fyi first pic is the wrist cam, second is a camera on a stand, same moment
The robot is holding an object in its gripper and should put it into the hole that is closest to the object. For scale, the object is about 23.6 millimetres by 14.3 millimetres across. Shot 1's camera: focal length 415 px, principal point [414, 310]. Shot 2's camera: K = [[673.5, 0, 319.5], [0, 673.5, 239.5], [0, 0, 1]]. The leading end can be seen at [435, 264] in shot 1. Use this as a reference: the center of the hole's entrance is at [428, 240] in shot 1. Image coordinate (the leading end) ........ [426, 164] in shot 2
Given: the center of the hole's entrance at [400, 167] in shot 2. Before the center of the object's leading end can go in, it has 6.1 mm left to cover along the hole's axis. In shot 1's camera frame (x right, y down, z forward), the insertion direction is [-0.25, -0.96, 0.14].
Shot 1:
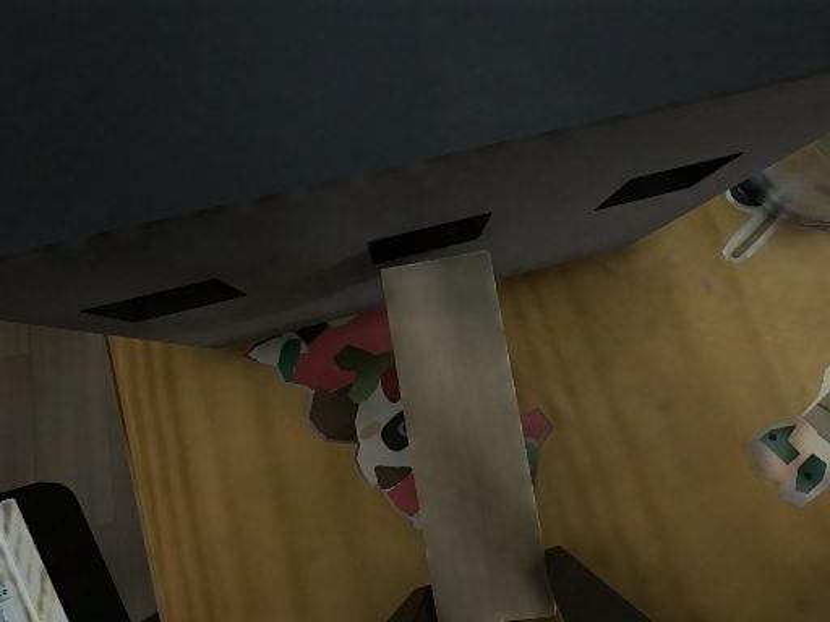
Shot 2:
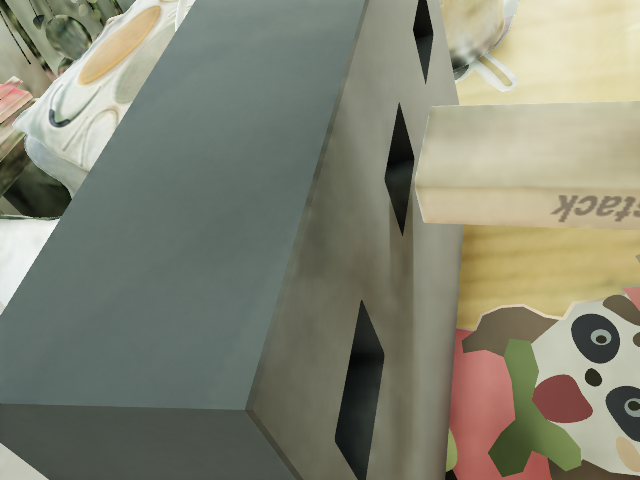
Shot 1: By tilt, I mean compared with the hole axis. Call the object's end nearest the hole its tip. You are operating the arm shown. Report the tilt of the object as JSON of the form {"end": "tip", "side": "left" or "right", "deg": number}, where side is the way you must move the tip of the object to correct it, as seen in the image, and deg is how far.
{"end": "tip", "side": "left", "deg": 5}

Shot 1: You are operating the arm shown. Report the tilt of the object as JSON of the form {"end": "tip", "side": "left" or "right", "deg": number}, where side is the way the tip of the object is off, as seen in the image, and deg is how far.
{"end": "tip", "side": "right", "deg": 5}

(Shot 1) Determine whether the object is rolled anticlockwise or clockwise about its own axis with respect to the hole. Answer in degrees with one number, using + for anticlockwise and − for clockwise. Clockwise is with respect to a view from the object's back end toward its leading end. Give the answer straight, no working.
8

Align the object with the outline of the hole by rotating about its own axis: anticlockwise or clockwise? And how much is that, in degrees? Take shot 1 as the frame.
8° clockwise

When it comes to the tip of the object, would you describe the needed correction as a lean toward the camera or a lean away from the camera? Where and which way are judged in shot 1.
Away

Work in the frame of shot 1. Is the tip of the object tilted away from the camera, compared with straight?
No
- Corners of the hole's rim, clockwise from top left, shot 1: [367, 242], [493, 211], [477, 239], [373, 264]
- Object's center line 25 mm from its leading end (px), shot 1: [453, 372]
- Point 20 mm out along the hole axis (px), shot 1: [450, 323]
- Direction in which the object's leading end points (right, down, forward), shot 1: [-0.16, -0.98, 0.08]
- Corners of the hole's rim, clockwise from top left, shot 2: [399, 100], [414, 158], [402, 237], [384, 179]
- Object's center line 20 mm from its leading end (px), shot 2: [516, 164]
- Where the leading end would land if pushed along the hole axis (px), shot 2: [400, 166]
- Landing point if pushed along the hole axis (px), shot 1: [428, 240]

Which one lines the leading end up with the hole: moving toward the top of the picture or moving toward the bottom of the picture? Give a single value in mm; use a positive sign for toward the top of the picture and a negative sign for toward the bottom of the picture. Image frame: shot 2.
-0.2

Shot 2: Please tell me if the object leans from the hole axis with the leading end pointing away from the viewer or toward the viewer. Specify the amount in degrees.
1° away

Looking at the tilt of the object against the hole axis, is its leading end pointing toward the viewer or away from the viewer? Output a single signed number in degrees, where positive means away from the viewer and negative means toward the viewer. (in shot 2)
1
